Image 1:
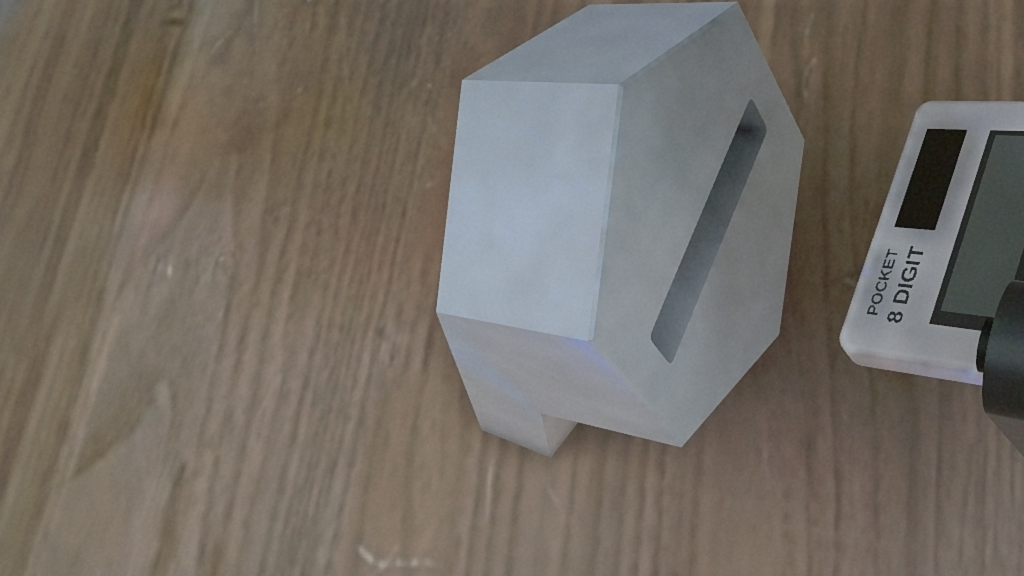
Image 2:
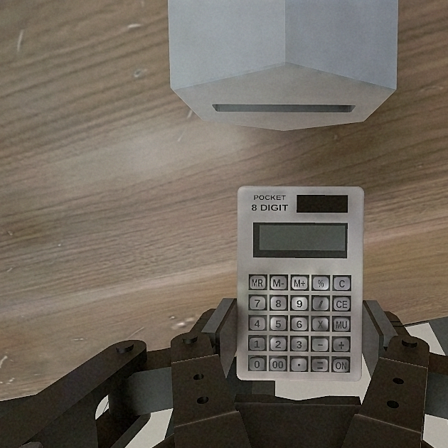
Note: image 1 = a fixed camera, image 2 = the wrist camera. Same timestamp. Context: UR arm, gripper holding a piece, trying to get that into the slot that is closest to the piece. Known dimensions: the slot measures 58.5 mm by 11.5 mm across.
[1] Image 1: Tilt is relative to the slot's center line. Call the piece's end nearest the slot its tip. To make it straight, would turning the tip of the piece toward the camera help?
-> Yes

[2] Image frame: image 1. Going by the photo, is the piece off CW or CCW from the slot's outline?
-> It's off 3.0° CCW.

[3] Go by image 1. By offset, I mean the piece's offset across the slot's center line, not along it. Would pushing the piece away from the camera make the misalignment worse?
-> Yes

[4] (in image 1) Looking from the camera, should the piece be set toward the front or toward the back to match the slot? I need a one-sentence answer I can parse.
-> It should be set toward the front.

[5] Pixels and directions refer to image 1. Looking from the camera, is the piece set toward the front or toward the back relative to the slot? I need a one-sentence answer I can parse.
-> It is set toward the back.

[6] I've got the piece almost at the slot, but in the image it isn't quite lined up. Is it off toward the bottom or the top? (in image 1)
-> top
